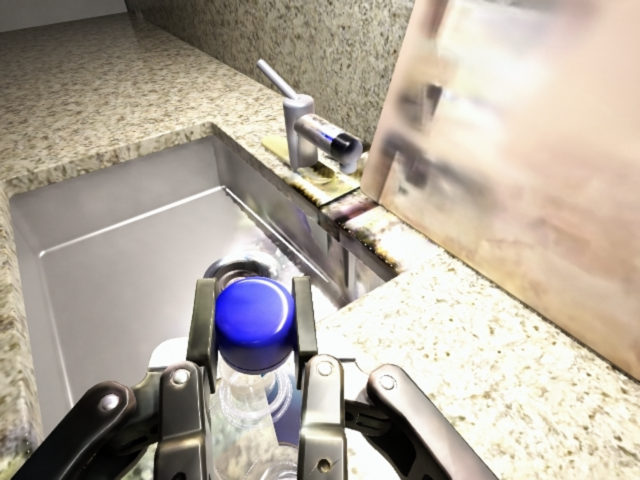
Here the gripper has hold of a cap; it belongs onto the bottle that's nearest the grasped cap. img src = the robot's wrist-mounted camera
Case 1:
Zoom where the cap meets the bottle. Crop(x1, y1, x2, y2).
crop(170, 240, 390, 460)
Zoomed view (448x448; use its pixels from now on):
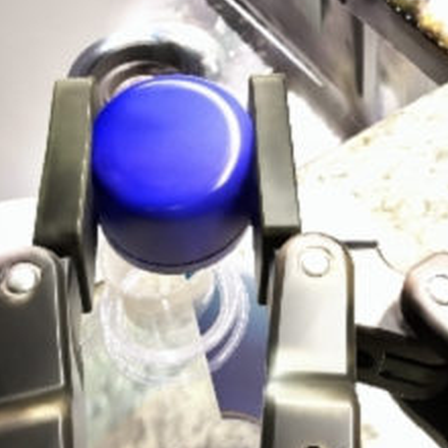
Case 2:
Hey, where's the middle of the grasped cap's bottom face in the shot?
[177, 200]
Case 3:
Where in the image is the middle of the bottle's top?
[157, 249]
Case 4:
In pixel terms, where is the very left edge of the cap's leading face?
[99, 222]
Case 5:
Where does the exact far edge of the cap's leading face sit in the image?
[161, 136]
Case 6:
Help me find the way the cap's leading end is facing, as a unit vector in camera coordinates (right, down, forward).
[-0.06, 0.67, 0.74]
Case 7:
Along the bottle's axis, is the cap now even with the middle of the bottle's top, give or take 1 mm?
no
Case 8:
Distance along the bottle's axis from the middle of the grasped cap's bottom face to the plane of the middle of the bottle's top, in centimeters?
2.4 cm
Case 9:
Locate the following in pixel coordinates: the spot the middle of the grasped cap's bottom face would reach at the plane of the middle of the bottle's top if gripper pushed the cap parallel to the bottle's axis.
[194, 270]
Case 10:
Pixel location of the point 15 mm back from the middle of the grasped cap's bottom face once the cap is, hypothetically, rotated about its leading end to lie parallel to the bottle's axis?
[166, 150]
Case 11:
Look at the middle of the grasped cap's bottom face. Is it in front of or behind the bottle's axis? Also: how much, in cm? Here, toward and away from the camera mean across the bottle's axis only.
in front, 0.8 cm
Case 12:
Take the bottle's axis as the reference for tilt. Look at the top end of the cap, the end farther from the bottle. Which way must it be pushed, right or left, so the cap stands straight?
Left
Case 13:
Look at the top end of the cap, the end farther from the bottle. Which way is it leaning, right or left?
Right
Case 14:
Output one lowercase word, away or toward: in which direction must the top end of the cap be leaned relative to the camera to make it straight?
away
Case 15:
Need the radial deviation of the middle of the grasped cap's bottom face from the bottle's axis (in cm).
1.0 cm
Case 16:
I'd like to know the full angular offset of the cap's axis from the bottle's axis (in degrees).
10°
